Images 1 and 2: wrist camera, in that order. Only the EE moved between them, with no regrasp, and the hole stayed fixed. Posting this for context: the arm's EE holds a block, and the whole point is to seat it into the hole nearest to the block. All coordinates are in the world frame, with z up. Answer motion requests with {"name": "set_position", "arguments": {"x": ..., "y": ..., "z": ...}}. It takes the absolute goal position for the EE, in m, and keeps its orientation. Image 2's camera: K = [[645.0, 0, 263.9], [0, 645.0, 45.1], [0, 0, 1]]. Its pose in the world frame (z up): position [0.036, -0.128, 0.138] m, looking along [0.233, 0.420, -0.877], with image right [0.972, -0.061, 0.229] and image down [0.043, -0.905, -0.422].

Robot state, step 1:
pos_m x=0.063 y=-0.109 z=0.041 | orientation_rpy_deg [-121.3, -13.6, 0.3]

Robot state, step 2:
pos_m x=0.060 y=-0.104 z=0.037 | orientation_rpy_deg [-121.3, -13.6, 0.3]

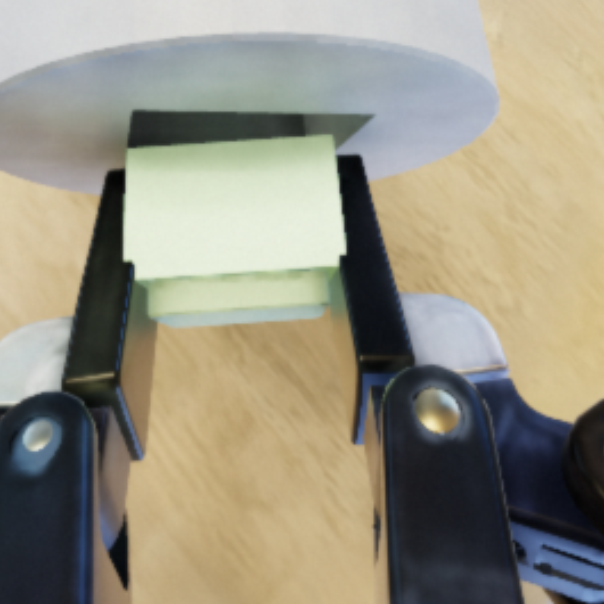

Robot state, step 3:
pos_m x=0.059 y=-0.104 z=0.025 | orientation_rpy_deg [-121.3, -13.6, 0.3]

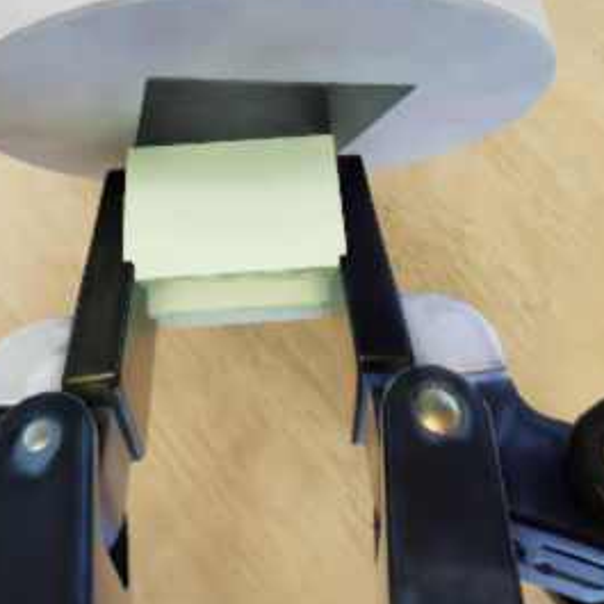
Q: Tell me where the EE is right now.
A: x=0.059 y=-0.104 z=0.025

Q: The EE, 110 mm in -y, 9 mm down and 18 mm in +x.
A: {"name": "set_position", "arguments": {"x": 0.077, "y": -0.214, "z": 0.016}}

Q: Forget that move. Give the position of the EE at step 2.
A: x=0.060 y=-0.104 z=0.037
